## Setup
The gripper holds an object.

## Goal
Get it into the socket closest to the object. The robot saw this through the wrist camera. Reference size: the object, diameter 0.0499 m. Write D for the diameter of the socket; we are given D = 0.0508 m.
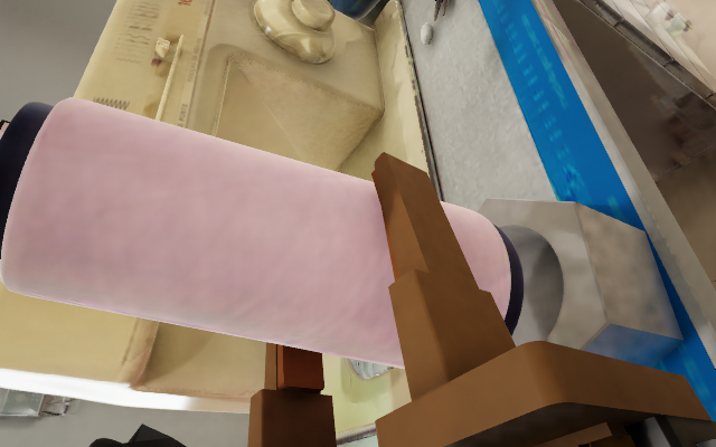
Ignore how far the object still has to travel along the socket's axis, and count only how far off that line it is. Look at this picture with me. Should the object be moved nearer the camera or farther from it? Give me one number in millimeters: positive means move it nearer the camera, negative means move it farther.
-14.9 mm
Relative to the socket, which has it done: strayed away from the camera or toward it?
toward
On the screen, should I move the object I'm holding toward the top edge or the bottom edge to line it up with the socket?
top
